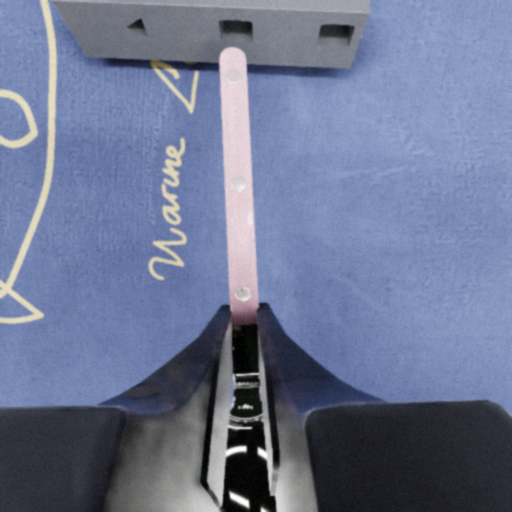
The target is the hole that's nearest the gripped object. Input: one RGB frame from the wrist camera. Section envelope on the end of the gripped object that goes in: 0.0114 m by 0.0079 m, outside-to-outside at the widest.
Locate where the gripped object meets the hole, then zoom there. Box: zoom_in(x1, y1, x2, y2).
zoom_in(150, 0, 300, 150)
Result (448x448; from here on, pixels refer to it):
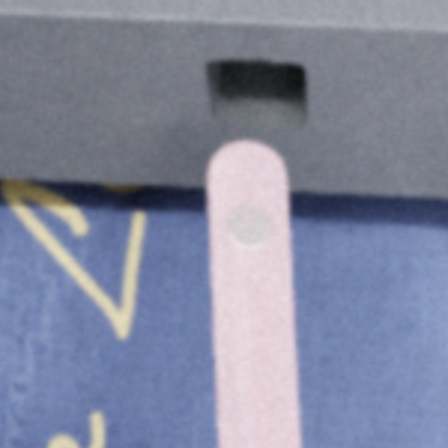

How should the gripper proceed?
Tilt the gripped object's back end 7.3° left and 8.0° to the near side, pivoting on its leading end. Roll it 6.2° counterclockwise, as seen from its back end. Shift the gripped object 8 mm to the far side. Then guide it straight in.

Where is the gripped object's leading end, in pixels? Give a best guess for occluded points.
(245, 156)

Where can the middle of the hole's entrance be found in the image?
(257, 94)

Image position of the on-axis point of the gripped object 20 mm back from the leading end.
(251, 289)

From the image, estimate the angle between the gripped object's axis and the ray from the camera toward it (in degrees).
55.3

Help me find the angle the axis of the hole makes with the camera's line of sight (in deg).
44.4

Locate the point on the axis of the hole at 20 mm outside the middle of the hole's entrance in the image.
(247, 203)

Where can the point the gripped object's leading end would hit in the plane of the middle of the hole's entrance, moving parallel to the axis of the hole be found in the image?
(255, 46)

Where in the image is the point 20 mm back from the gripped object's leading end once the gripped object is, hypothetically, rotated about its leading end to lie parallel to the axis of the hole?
(234, 276)
